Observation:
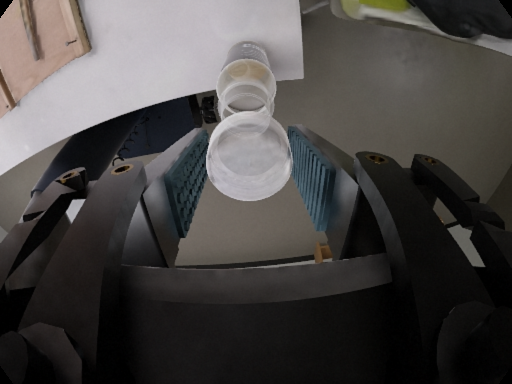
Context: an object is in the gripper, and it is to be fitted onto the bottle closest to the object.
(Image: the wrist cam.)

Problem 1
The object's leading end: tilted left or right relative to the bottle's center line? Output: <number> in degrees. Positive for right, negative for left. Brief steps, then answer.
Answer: Leading end at (249, 149)
20 mm back along its center line: (249, 167)
If it were straight, that would be at (250, 175)
The difference has a component of 0.6 px left
At about 2.2 px/mm, that's 0.6 / 2.2 = 0.3 mm
Its back end leans asin(0.3 / 20) = 1° that way, so its leading end points right
Answer: 1

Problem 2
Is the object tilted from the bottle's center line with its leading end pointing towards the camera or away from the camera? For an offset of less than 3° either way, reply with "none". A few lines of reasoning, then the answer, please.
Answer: Leading end at (249, 149)
20 mm back along its center line: (249, 167)
If it were straight, that would be at (250, 175)
The difference has a component of 6.7 px towards the camera
At about 1.61 px/mm, that's 6.7 / 1.61 = 4.2 mm
Its back end leans asin(4.2 / 20) = 12° that way, so its leading end points away from the camera
Answer: Away

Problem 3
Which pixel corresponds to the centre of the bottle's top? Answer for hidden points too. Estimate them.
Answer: (245, 117)

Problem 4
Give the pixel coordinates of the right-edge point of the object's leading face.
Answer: (288, 148)

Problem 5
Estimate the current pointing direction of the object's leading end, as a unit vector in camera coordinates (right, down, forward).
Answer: [-0.03, -0.59, 0.80]

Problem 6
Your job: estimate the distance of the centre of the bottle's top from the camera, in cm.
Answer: 14.7 cm

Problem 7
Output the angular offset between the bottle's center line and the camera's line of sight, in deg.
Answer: 28°

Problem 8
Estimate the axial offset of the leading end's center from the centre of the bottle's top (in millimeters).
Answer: 37.9 mm

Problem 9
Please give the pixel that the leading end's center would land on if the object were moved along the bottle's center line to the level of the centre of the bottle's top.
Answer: (248, 115)
